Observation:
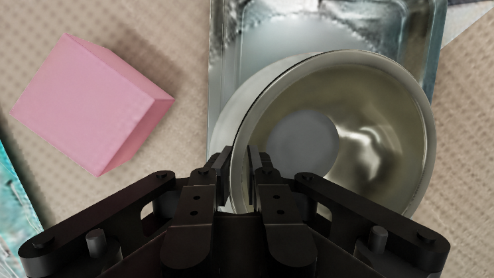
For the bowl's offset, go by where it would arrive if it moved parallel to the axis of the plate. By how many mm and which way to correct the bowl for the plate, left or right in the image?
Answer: 14.8 mm right

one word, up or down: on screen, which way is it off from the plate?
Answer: up

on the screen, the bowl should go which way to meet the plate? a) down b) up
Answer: a

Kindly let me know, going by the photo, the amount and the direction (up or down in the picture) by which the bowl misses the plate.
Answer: Up, 15.8 mm

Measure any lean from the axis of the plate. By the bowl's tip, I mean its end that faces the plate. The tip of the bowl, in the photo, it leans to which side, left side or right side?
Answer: left

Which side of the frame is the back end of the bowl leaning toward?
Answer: Right

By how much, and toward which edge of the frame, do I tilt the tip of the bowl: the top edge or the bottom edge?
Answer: 3° toward the bottom edge
